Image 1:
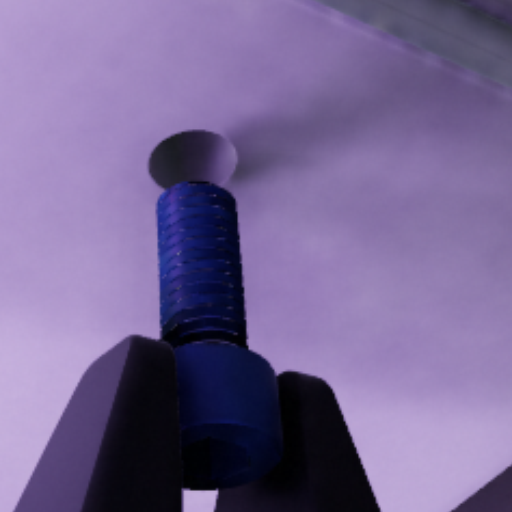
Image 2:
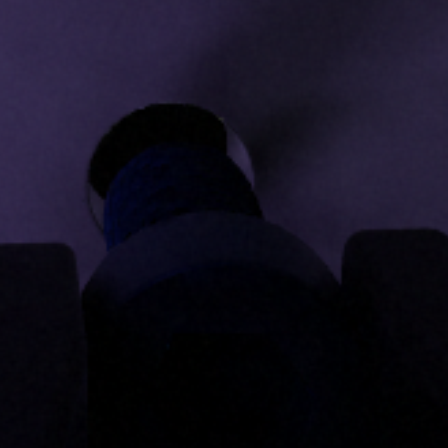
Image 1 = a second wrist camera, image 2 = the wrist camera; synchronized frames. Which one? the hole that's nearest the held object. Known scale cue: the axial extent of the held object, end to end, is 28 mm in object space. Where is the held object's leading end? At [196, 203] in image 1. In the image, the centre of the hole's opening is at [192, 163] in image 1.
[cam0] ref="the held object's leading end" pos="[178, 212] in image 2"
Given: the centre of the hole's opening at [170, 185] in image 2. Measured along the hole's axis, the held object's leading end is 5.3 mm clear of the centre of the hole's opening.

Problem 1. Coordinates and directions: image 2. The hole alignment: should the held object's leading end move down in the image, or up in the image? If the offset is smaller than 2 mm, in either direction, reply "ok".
ok

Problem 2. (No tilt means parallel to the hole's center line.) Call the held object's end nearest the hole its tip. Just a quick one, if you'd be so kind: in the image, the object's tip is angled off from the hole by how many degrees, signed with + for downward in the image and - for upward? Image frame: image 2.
-6°

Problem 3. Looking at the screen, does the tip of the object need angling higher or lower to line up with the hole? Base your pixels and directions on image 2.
Lower
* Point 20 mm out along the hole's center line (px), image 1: [216, 314]
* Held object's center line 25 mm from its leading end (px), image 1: [210, 424]
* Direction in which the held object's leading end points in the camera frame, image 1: [-0.06, -0.77, 0.63]
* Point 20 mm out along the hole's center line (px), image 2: [202, 257]
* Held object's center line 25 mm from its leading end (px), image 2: [218, 372]
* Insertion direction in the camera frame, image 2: [-0.02, -0.10, 1.00]
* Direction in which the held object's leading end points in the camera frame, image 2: [-0.01, -0.19, 0.98]
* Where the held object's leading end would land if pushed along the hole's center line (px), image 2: [171, 195]
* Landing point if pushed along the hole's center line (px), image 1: [190, 167]
